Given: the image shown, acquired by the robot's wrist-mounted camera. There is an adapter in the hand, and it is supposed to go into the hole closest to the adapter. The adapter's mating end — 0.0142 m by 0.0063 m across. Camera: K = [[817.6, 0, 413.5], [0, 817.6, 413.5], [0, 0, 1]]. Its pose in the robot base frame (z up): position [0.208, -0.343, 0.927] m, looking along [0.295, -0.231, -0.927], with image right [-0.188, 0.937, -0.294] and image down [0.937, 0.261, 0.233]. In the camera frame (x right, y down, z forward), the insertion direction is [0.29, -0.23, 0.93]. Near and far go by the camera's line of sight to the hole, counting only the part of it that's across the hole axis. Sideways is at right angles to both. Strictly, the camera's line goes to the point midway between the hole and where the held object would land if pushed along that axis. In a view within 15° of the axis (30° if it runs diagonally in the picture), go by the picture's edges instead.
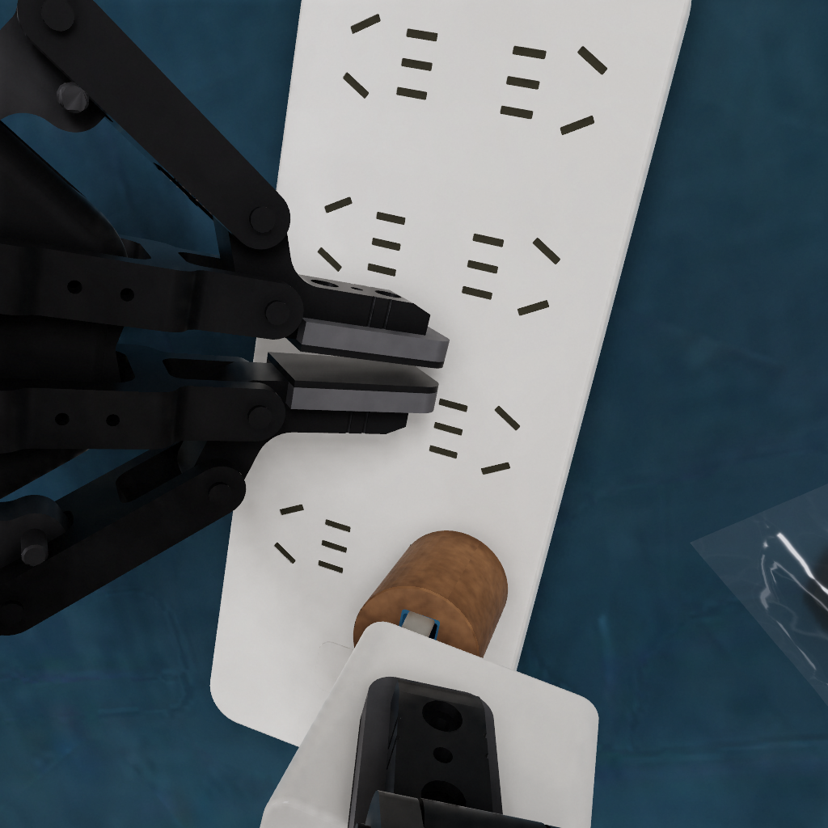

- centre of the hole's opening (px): x=414, y=648
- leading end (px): x=415, y=639
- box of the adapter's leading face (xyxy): [395, 609, 435, 668]
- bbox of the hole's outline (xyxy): [391, 612, 437, 683]
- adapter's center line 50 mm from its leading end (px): x=341, y=803
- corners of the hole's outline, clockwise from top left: x=403, y=612, x=437, y=624, x=424, y=683, x=391, y=671
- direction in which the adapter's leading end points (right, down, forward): [0.26, -0.31, 0.91]
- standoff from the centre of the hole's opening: 3.2 mm
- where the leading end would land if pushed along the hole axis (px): x=419, y=632
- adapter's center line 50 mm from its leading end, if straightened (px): x=330, y=781
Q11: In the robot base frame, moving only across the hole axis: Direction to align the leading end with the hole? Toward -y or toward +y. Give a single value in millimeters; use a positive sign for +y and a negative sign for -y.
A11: -0.4
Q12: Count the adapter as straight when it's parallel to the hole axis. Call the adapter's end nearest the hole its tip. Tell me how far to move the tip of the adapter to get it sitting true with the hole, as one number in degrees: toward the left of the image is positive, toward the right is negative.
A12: -4°
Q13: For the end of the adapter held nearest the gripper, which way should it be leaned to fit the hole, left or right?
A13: left
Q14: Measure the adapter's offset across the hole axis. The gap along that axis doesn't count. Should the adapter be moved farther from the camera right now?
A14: Yes
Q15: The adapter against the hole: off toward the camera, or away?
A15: toward the camera
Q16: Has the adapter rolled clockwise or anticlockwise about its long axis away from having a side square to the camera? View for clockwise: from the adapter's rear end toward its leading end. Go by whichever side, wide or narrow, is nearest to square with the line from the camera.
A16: anticlockwise
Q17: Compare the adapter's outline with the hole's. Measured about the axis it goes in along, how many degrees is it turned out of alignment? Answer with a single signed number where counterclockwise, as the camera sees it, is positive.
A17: -4 degrees
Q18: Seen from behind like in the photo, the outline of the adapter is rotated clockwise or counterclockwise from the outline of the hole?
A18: clockwise
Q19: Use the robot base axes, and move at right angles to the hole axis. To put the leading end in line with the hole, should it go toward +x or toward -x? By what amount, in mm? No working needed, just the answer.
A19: +x, 4.4 mm
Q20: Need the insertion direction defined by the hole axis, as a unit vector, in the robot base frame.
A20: [0.00, 0.00, -1.00]
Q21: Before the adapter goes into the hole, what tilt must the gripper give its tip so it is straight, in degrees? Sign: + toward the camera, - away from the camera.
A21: -3°
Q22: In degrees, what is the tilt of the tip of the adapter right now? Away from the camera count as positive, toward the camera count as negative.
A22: -3°
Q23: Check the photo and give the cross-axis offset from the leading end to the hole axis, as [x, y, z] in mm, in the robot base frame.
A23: [4.4, -0.4, 0.0]
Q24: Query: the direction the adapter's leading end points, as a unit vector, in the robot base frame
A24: [-0.07, -0.05, -1.00]
